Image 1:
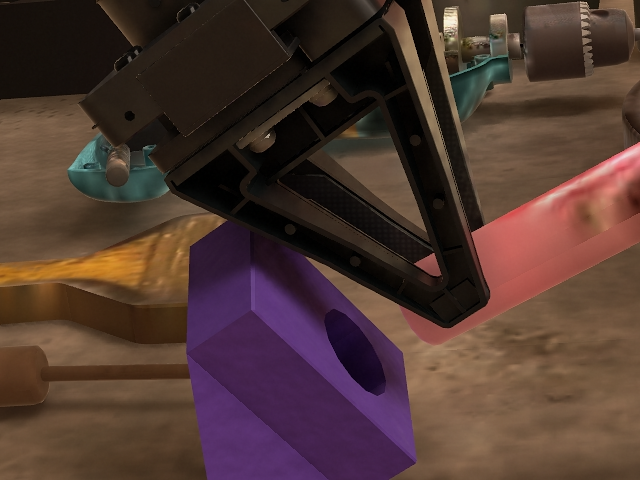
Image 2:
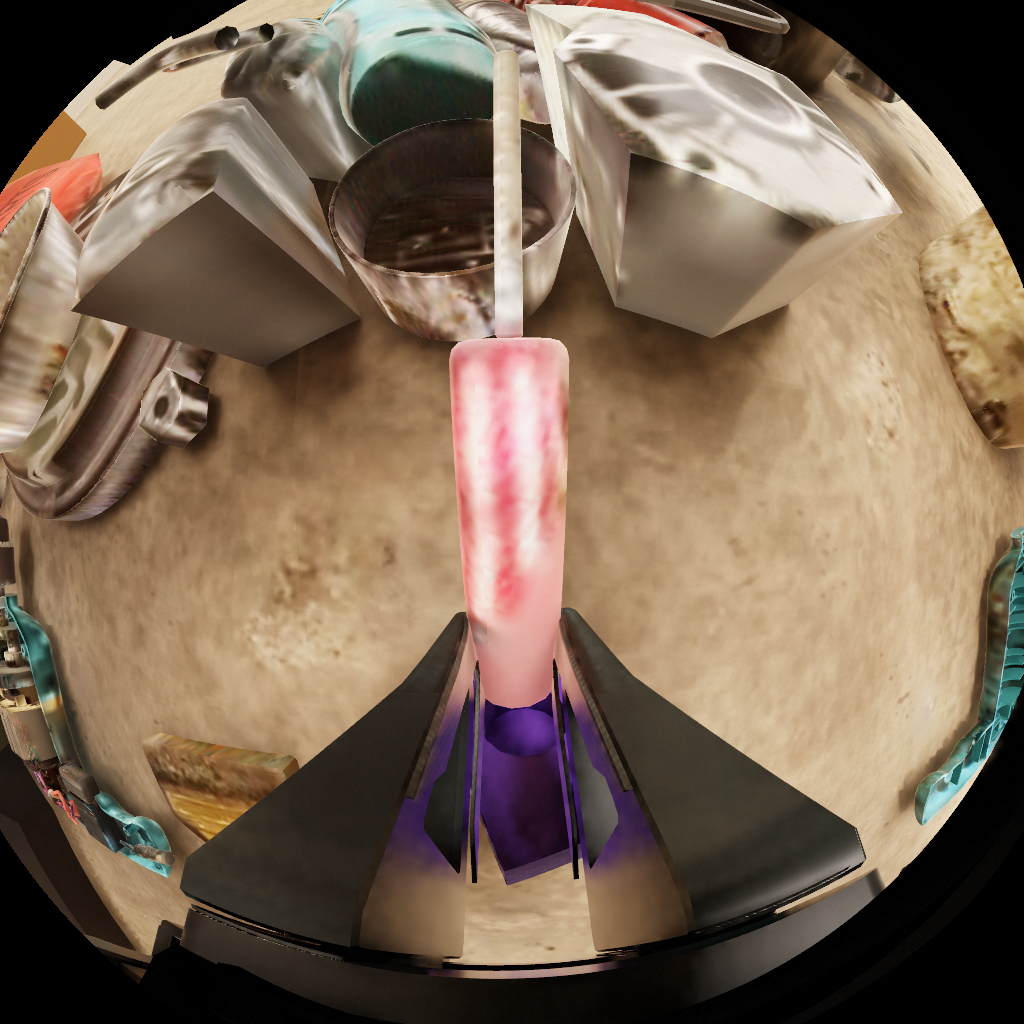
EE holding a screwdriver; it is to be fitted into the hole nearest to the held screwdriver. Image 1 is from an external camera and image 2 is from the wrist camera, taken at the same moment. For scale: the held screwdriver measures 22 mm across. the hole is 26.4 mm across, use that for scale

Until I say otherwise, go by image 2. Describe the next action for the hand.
Tilt the screwdriver's rear end 5° toward the viewer, pivoting on its leading end. Shift the screwdriver 2 mm to the right. Then guide it straight in.
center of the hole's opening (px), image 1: (355, 351)
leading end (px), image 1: (412, 312)
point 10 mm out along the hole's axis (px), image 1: (385, 332)
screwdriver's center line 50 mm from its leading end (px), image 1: (581, 223)
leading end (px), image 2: (515, 682)
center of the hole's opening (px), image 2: (524, 719)
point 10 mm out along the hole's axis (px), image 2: (524, 700)
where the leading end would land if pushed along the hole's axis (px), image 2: (516, 719)
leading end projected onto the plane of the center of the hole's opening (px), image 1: (356, 348)
